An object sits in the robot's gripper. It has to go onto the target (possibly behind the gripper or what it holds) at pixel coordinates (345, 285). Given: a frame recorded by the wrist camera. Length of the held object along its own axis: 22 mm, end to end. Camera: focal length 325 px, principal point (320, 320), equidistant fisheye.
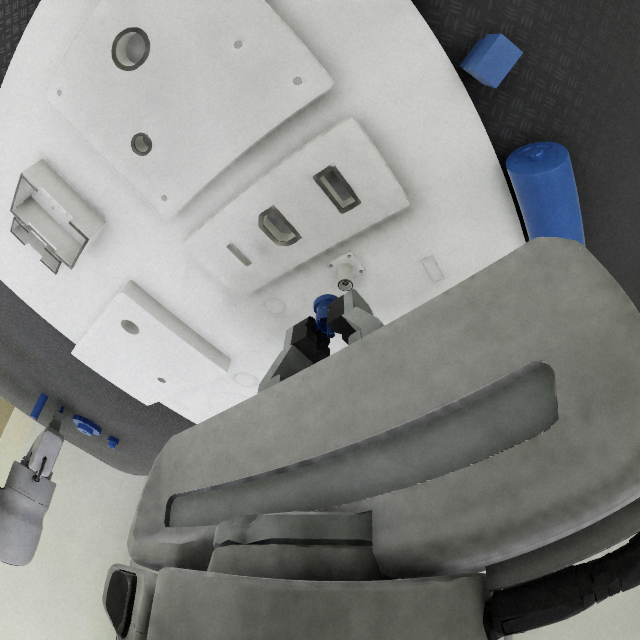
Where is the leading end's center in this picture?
(327, 303)

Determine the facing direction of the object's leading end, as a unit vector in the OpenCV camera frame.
[-0.07, -0.72, 0.69]

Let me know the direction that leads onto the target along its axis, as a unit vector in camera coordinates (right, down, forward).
[0.08, -0.72, 0.69]

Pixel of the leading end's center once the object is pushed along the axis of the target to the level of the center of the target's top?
(328, 290)

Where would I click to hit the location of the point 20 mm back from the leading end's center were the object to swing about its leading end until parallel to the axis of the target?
(324, 332)

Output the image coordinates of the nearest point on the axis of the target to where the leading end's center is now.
(344, 299)

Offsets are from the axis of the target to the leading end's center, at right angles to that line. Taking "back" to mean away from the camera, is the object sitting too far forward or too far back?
too far back

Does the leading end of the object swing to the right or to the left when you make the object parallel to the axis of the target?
Right

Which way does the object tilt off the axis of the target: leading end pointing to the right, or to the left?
Left
